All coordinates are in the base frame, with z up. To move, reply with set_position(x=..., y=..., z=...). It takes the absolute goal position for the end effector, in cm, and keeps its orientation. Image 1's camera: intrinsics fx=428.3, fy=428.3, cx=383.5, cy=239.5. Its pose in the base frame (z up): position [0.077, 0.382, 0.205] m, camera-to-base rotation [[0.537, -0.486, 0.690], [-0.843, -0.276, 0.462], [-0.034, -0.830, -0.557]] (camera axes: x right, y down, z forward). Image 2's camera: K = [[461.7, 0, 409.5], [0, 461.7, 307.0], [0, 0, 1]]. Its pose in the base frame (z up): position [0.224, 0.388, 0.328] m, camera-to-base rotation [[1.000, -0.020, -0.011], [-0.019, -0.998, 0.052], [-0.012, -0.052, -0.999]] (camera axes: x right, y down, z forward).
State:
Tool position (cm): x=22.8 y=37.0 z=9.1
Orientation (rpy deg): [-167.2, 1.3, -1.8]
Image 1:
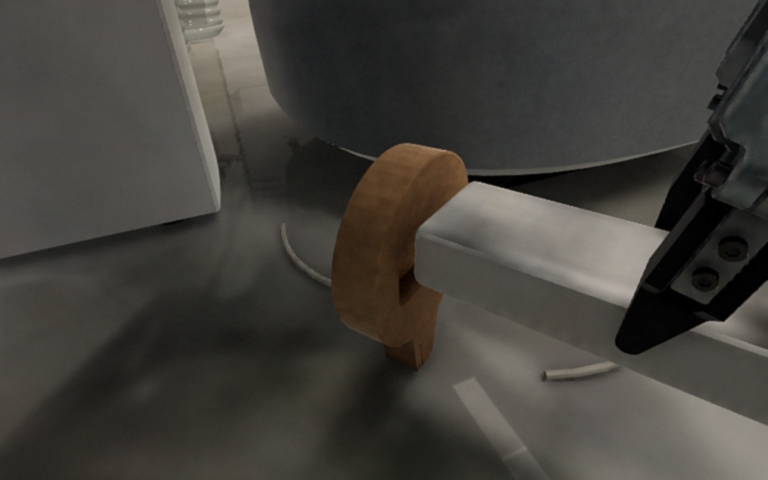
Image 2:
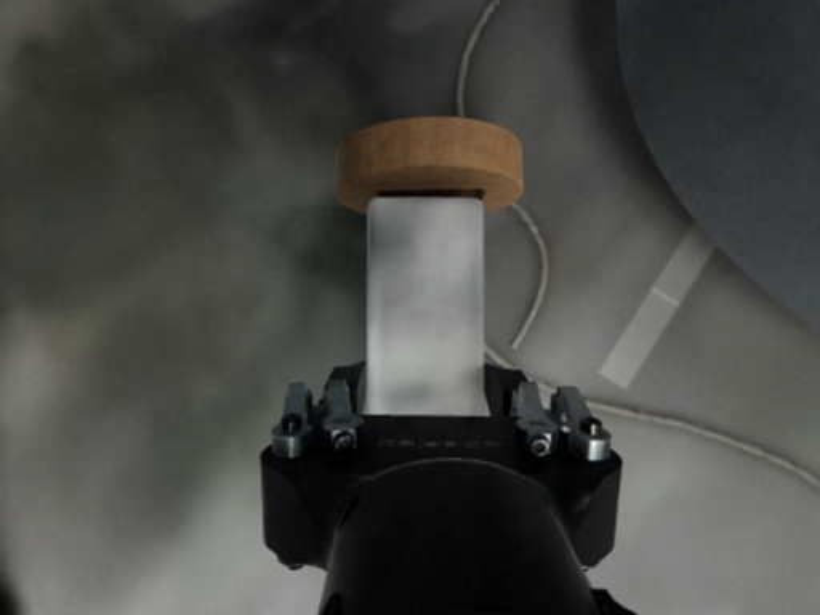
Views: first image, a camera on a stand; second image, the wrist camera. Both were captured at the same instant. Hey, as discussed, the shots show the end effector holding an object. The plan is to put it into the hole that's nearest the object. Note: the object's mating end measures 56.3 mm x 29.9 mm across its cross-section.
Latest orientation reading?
[-167.2, 1.3, -1.8]
